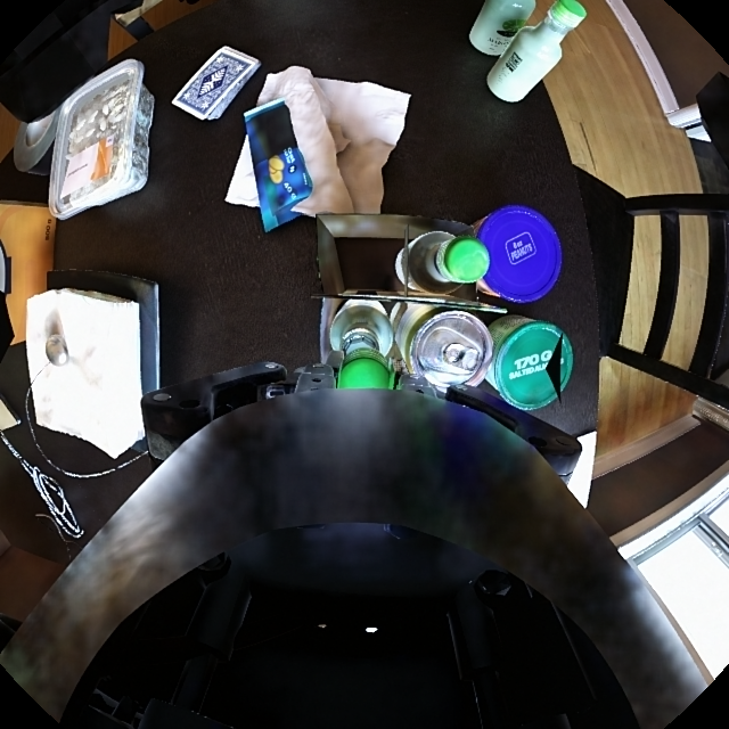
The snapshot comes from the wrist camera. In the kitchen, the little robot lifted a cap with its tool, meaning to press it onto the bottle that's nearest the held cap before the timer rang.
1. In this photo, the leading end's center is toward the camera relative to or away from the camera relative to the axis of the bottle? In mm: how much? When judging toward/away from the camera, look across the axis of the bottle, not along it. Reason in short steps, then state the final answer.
Leading end at (364,370), bottle at (360,357)
Gap along the axis ≈ 6.1 mm
Pushed straight on, it lands at (364,366)
Its miss has a component of 8.9 px away from the camera
Scale that way ≈ 1.76 px/mm
Offset = 8.9 / 1.76 = 5.1 mm
Answer: away, 5.1 mm

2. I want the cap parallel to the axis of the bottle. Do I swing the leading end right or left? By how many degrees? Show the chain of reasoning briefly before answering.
Leading end at (364,370)
10 mm back along its center line: (364,376)
If it were straight, that would be at (364,375)
The difference has a component of 0.1 px left
At about 1.99 px/mm, that's 0.1 / 1.99 = 0.1 mm
Its back end leans asin(0.1 / 10) = 1° that way, so its leading end points right
Answer: left, 1°
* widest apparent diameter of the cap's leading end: 48 px
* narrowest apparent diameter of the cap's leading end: 45 px
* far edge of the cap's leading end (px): (363,392)
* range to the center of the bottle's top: 17.7 cm
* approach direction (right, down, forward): [0.01, -0.27, 0.96]
